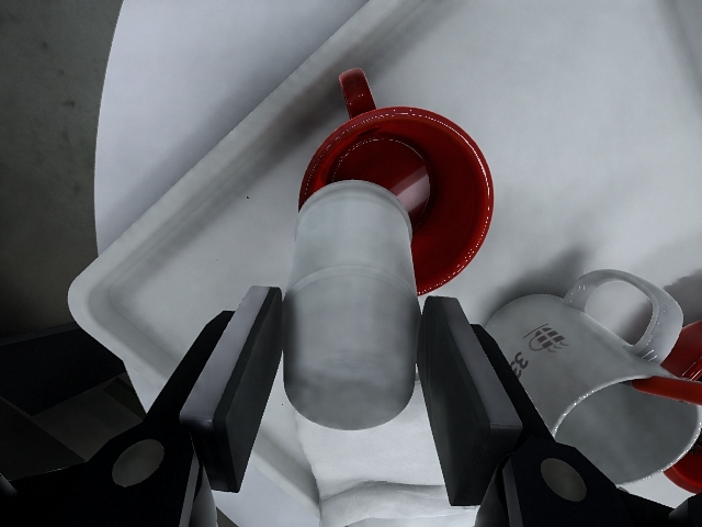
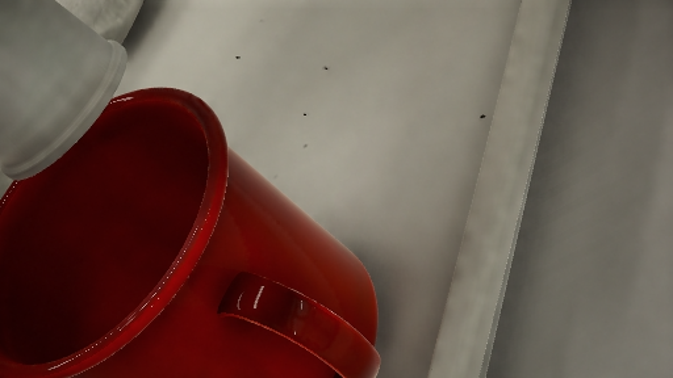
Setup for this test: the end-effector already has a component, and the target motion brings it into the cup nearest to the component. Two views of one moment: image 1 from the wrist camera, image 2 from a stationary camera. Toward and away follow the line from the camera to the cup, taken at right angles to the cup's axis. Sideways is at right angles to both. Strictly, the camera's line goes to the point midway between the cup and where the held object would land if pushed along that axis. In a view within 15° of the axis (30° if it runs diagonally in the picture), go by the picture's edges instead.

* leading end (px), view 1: (353, 235)
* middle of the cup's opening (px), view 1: (396, 215)
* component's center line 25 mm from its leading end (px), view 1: (352, 272)
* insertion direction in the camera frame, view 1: [0.01, -0.34, 0.94]
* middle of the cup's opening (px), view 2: (86, 228)
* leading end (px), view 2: (67, 113)
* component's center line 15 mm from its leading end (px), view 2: (25, 76)
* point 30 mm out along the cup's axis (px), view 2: (11, 168)
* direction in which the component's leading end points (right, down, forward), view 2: [0.68, 0.62, 0.40]
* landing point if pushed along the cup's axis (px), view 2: (132, 166)
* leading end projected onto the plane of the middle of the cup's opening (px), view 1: (353, 221)
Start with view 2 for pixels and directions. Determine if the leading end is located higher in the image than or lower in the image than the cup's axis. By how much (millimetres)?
20.5 mm higher
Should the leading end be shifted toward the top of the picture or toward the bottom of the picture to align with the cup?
down
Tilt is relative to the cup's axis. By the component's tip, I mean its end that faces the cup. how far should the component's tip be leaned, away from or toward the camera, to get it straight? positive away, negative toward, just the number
+14°
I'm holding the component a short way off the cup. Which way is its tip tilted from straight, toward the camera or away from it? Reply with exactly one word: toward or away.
toward
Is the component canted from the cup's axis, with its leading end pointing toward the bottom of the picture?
yes
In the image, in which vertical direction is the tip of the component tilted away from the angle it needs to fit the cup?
Down
